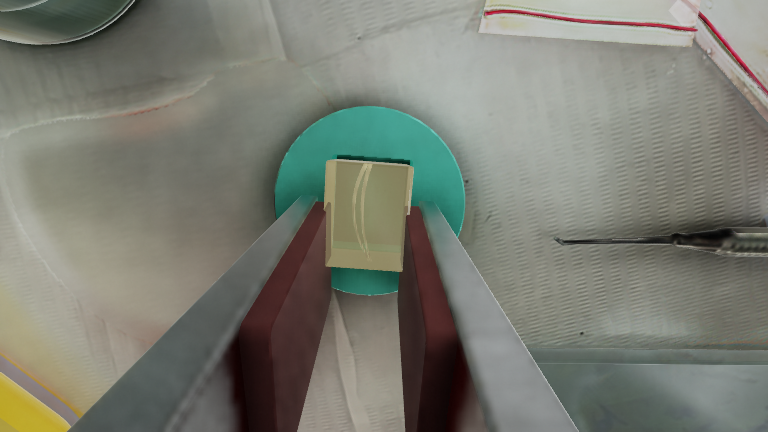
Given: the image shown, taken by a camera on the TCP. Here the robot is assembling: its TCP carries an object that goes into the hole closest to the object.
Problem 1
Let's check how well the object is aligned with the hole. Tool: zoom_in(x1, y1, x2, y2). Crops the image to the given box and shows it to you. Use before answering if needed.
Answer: zoom_in(250, 130, 430, 310)
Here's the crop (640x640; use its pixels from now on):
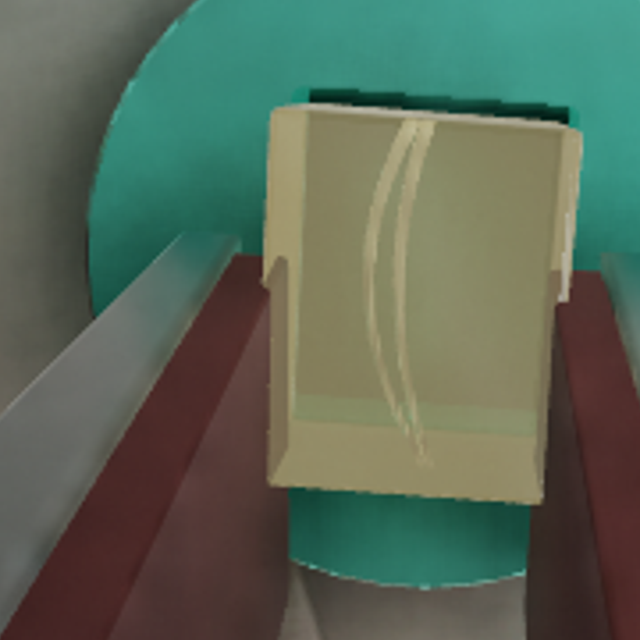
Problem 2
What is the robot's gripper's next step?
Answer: It's lined up and straight, so push it straight in.
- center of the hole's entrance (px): [424, 270]
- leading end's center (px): [424, 273]
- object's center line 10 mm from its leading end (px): [417, 300]
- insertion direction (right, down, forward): [0.00, -0.19, 0.98]
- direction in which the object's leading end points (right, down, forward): [0.00, -0.17, 0.98]
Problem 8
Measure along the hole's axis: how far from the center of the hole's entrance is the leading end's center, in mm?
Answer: Can't tell exactly when looking along the axis: probably 0 to 6 mm. A side view would help.
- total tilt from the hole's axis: 1 degree
